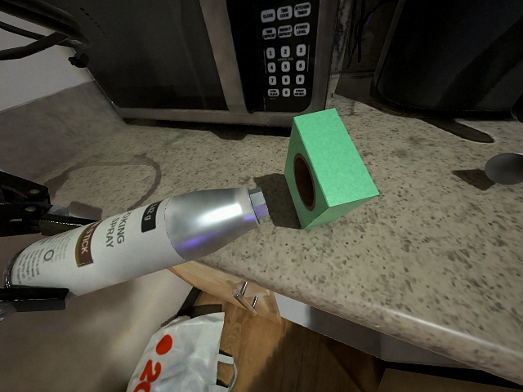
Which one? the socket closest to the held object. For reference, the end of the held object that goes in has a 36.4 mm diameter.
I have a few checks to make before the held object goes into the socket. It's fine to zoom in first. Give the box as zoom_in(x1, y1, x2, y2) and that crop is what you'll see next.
zoom_in(100, 20, 400, 320)
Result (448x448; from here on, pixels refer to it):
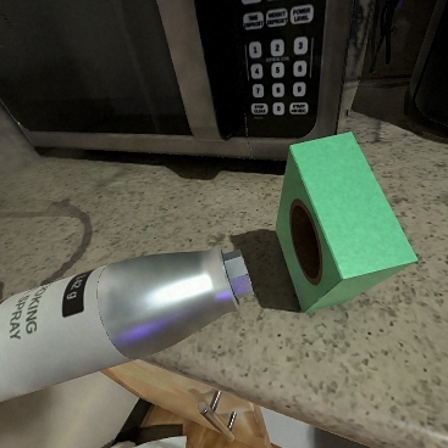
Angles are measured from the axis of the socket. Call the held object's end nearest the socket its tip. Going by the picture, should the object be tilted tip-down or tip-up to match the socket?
tip-down
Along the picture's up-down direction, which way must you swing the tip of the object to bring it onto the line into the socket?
Downward
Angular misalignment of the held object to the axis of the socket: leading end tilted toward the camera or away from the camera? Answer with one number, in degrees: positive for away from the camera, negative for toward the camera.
-4.3
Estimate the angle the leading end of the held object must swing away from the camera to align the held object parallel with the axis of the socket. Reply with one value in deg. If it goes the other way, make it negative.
4.3
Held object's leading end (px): (247, 271)
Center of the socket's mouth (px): (303, 242)
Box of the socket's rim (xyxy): [291, 205, 319, 279]
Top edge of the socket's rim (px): (295, 206)
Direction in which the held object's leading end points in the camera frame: [0.95, -0.31, -0.03]
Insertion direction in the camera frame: [0.97, -0.24, 0.04]
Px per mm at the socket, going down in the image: 1.9
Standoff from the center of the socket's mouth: 34 mm
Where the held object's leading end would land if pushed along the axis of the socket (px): (308, 256)
